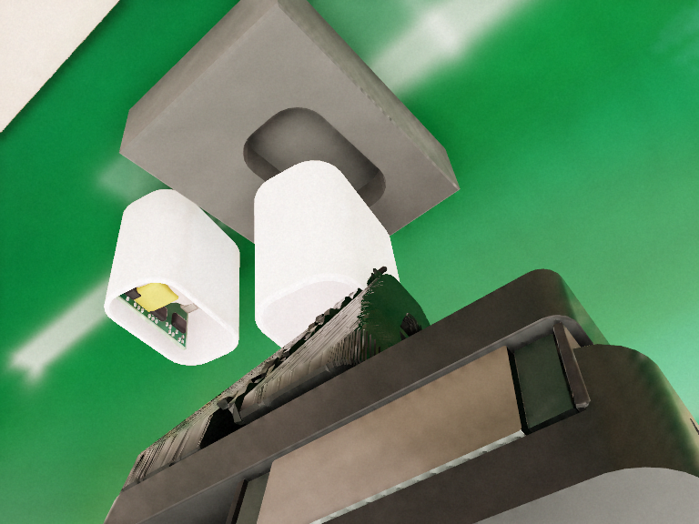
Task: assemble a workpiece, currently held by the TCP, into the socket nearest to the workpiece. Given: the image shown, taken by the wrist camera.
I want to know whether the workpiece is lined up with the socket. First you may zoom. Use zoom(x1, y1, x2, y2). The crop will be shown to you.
zoom(190, 50, 470, 330)
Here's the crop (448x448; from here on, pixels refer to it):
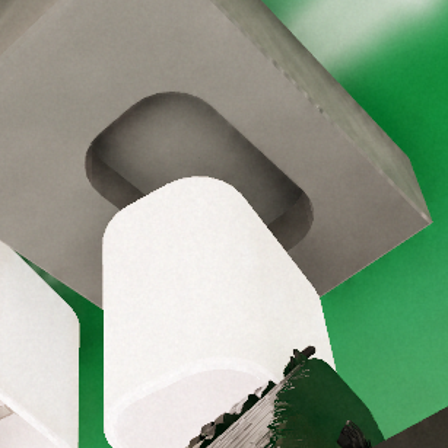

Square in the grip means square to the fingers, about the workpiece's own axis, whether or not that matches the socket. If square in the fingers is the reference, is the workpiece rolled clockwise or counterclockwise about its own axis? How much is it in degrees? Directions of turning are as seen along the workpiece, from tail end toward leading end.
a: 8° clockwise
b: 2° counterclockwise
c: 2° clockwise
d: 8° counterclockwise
a

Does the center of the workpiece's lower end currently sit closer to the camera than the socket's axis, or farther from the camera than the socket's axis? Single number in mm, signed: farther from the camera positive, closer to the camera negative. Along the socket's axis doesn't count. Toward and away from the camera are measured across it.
6.2

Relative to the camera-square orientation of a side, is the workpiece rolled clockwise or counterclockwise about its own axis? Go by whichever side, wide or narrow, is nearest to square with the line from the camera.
counterclockwise

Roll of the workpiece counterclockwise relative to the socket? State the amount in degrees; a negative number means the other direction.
-10

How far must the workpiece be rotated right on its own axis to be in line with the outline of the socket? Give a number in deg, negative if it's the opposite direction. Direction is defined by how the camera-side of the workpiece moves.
-10

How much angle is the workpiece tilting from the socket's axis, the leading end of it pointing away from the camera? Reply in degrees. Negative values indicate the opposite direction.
0
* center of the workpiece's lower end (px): (216, 273)
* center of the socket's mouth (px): (203, 193)
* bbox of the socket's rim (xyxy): [85, 91, 312, 278]
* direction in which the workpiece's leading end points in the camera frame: [-0.11, -0.72, 0.69]
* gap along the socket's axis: 15.7 mm
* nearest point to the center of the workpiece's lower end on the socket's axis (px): (210, 248)
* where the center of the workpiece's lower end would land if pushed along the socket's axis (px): (208, 218)
